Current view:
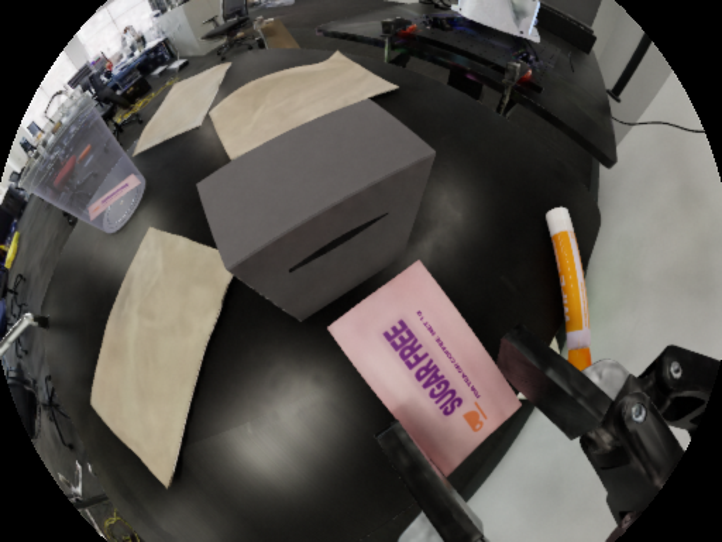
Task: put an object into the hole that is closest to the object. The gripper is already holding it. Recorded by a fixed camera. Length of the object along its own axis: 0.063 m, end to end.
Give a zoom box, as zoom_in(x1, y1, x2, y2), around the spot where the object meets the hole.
zoom_in(150, 130, 530, 510)
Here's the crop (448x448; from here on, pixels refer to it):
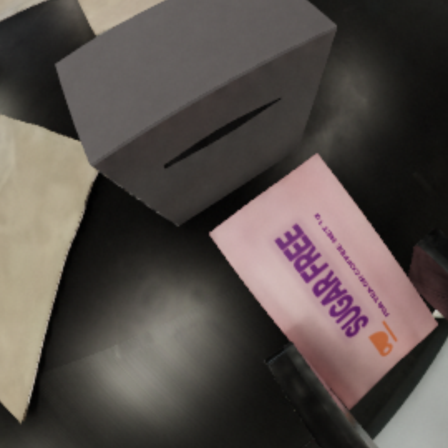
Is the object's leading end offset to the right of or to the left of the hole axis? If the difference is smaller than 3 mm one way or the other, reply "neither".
neither
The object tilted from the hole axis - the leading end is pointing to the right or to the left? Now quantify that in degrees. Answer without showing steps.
1 deg left
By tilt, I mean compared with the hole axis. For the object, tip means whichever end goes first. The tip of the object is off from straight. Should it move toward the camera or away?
away
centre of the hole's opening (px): x=224, y=130
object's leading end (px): x=264, y=190
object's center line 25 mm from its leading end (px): x=323, y=270
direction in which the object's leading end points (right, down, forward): [-0.58, -0.79, 0.19]
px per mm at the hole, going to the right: 3.7
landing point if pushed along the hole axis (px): x=222, y=132
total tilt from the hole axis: 6 deg
